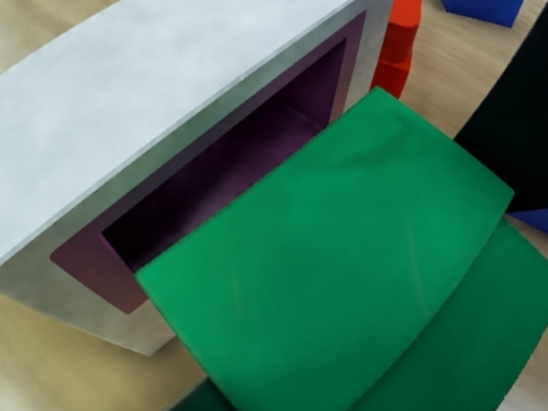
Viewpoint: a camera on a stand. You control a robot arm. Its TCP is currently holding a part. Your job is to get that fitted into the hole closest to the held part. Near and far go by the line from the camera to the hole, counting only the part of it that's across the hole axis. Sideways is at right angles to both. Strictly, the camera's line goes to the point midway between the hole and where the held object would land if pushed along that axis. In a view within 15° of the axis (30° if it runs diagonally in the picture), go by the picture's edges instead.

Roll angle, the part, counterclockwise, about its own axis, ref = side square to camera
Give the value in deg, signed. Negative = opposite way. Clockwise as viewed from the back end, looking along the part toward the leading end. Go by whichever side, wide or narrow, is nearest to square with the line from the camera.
-21

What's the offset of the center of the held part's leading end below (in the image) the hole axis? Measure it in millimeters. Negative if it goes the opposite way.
+2.7

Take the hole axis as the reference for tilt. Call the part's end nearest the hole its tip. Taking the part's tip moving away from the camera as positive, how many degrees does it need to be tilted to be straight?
-4°

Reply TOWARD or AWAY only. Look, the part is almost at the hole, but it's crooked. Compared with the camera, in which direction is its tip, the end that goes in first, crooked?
AWAY

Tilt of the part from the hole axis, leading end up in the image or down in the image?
up

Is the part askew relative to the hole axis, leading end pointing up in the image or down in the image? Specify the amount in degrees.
up, 4 degrees

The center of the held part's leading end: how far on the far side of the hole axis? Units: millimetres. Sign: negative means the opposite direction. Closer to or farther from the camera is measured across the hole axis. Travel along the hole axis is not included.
+2.7

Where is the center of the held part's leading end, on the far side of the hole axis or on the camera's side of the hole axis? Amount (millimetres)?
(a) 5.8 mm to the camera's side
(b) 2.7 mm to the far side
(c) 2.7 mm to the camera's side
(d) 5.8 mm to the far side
b

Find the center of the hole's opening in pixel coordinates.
(248, 167)

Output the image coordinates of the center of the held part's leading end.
(275, 206)

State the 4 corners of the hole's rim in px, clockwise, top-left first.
(97, 235), (347, 35), (326, 131), (148, 291)

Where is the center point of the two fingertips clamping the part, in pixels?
(347, 281)

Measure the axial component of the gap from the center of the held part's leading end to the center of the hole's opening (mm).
9.4 mm

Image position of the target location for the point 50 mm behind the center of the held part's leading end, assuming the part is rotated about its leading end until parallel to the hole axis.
(452, 355)

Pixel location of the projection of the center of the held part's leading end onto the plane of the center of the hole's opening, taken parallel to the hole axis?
(244, 180)

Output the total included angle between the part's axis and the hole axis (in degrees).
5 degrees
